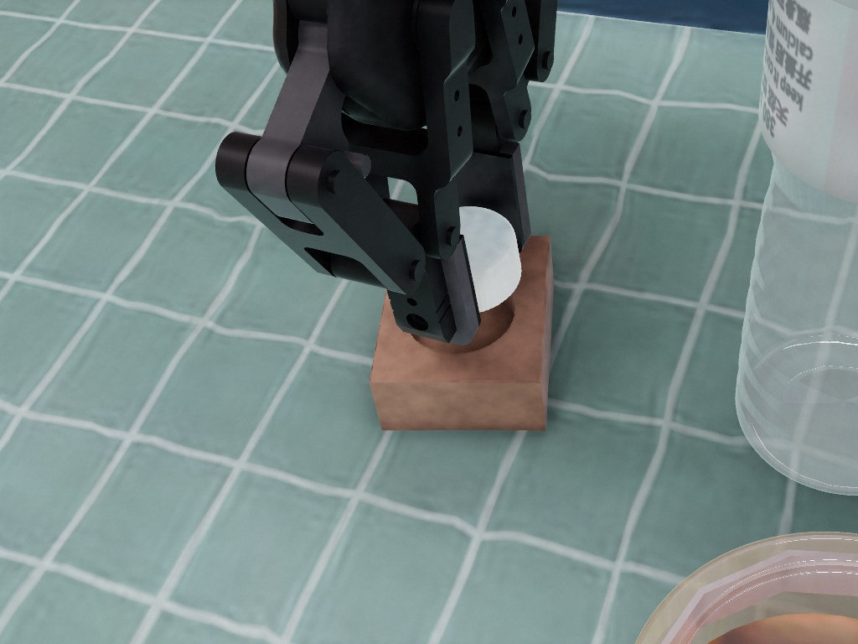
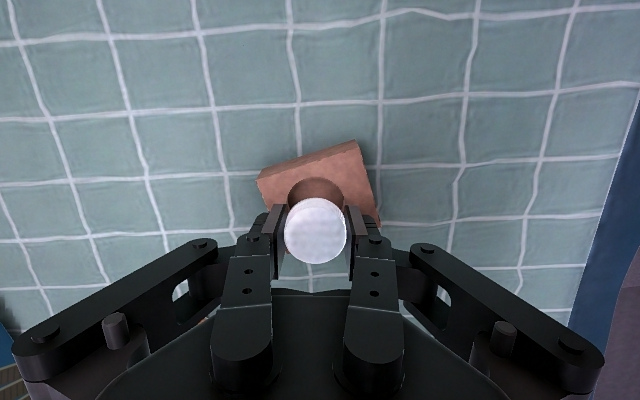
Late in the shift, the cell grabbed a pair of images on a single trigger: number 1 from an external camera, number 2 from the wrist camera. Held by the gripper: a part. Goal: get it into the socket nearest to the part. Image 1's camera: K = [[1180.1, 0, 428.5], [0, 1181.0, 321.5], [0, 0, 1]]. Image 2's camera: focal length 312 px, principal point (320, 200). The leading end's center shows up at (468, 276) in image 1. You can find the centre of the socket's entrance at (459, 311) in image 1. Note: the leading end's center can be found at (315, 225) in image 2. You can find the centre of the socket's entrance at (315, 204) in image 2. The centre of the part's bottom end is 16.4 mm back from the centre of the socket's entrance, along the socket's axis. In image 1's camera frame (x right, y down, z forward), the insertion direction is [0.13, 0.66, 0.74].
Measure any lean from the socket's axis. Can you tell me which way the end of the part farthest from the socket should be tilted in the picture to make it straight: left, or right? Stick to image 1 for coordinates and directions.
Right
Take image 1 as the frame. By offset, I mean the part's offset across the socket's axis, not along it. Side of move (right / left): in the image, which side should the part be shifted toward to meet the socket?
Left
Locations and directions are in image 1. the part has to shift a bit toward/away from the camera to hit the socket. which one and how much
away, 2.2 mm
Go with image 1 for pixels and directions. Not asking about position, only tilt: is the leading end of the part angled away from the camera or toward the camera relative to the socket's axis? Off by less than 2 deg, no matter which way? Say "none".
none
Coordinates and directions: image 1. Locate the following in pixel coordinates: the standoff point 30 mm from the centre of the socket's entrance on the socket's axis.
(447, 238)
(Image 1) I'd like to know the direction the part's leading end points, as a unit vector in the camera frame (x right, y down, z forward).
[0.16, 0.67, 0.72]
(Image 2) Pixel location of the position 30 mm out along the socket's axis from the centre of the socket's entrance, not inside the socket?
(314, 229)
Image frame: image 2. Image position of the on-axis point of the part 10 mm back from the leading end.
(315, 233)
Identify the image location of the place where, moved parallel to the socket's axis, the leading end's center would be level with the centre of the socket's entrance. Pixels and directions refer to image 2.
(315, 212)
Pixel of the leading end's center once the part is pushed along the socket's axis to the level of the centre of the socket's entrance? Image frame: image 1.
(474, 314)
